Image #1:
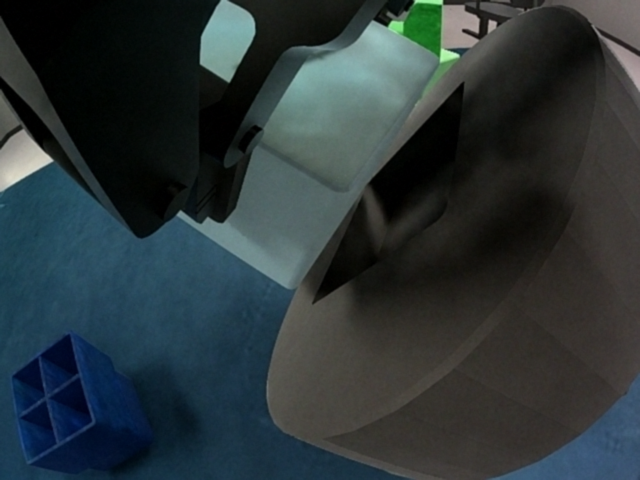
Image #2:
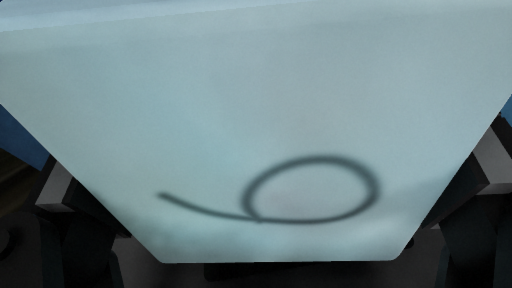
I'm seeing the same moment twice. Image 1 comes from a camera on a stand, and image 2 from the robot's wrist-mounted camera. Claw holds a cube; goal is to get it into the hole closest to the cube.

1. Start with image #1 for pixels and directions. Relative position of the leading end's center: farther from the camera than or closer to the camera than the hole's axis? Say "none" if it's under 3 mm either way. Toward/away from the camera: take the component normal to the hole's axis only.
Closer
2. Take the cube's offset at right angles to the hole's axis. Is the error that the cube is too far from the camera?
No
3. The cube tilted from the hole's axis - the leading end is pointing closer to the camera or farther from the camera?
Closer
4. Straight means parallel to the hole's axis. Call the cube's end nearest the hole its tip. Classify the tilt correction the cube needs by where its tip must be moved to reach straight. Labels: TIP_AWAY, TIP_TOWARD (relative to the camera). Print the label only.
TIP_AWAY
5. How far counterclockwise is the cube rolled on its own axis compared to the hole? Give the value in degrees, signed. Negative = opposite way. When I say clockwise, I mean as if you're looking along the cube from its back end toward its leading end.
-7
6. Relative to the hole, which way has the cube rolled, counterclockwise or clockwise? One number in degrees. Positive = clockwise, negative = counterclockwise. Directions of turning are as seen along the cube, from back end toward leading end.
7
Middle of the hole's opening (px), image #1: (390, 192)
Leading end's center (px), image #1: (366, 180)
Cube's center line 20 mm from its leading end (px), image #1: (315, 148)
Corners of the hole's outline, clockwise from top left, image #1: (464, 79), (445, 215), (310, 306), (367, 182)
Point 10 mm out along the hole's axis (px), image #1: (367, 176)
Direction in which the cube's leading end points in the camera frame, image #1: [0.84, 0.55, -0.04]
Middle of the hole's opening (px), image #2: (286, 171)
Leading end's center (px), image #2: (271, 168)
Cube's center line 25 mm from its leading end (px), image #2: (267, 119)
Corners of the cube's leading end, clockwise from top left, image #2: (199, 114), (343, 105), (396, 261), (159, 265)
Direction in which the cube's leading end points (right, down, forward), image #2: [0.09, 0.69, 0.72]
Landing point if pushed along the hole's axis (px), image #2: (274, 180)
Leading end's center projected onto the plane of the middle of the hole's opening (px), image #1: (391, 197)
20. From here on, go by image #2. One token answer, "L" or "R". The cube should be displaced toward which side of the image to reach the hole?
R
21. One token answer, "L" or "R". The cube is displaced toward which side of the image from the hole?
L
